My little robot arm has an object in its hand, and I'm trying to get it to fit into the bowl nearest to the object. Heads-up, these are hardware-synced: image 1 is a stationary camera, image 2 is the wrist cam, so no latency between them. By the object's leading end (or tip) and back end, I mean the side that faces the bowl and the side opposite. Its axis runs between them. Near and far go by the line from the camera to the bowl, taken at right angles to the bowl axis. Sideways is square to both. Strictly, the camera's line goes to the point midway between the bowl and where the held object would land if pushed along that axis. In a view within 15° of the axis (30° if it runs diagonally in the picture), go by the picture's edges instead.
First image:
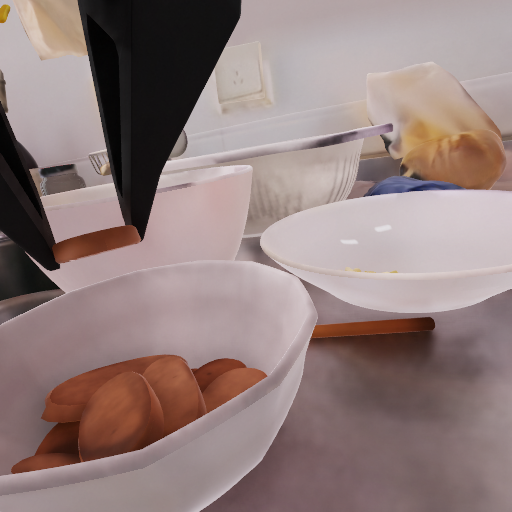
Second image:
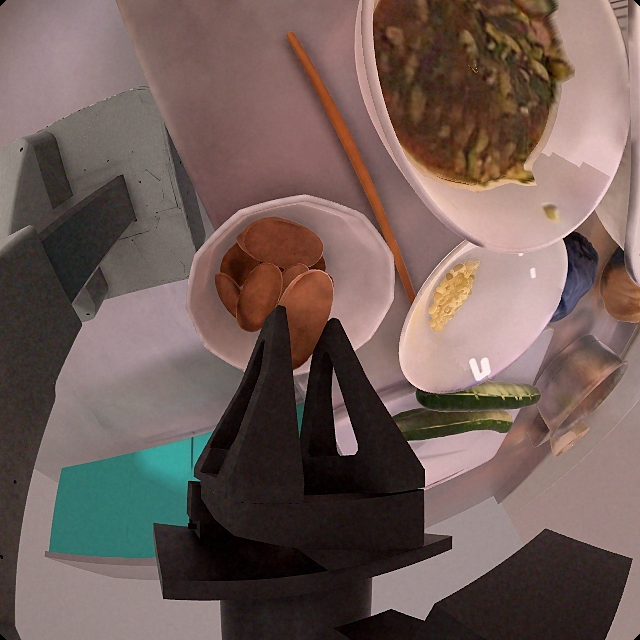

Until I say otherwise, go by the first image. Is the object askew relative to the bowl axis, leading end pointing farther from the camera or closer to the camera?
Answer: Closer

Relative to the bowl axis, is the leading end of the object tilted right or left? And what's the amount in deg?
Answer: Right, 1°

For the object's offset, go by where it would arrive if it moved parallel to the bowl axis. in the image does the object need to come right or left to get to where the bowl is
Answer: right

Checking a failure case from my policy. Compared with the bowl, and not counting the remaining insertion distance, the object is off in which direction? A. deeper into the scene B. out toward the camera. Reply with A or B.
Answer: A

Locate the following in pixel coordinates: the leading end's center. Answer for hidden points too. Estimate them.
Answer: (99, 253)

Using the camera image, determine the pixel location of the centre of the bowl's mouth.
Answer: (138, 319)

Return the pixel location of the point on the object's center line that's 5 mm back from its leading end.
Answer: (94, 238)

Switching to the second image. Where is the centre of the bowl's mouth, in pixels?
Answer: (295, 303)

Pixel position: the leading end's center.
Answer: (297, 323)

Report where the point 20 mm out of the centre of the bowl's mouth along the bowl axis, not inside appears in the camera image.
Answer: (302, 327)

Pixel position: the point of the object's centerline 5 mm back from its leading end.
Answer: (299, 328)

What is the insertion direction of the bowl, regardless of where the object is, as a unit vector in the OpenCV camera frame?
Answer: [-0.23, -0.61, 0.76]

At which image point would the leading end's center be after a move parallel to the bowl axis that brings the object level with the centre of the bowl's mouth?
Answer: (289, 294)

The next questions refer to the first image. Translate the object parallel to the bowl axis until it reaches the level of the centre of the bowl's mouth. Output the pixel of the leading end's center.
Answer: (119, 320)
